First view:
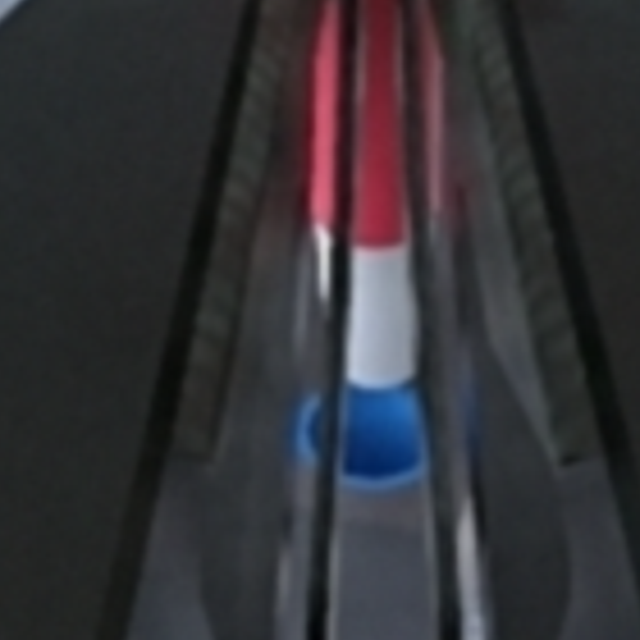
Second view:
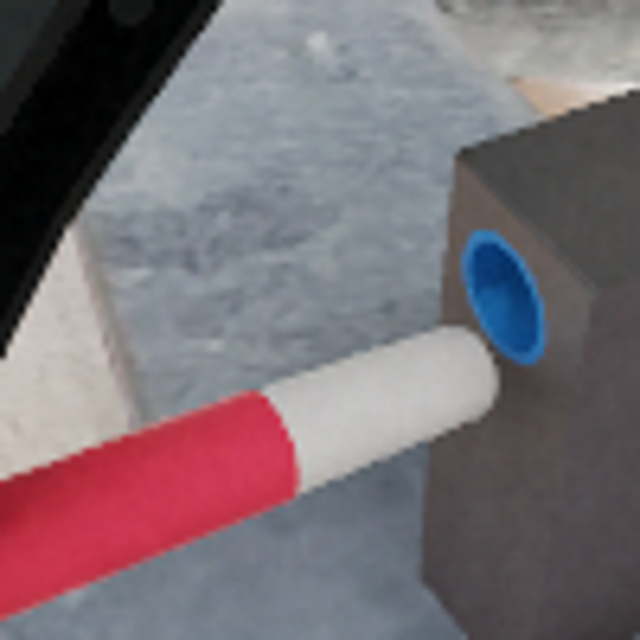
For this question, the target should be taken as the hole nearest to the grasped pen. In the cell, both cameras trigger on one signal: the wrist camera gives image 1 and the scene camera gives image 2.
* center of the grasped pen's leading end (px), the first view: (377, 355)
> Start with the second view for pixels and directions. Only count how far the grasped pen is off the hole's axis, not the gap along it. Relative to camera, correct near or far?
Near
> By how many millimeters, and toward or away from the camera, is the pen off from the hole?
4.0 mm away from the camera.
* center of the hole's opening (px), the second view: (503, 297)
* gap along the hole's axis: 3.2 mm
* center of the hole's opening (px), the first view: (370, 432)
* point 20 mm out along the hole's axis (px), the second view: (292, 389)
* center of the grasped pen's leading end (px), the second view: (472, 367)
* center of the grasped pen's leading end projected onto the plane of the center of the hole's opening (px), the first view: (375, 380)
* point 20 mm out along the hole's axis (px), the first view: (387, 263)
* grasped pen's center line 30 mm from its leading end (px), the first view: (374, 116)
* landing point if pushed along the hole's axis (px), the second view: (503, 353)
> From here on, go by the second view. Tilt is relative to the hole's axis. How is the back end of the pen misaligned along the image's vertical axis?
Tilted up
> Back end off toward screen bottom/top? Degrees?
Toward screen top, 3.2°
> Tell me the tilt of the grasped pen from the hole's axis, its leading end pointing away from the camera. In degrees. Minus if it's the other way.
7.8
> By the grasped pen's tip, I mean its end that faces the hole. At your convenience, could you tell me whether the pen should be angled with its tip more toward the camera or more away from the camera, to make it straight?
Toward
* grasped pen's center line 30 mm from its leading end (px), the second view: (157, 488)
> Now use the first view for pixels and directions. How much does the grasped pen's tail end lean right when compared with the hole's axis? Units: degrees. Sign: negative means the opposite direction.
-3.4
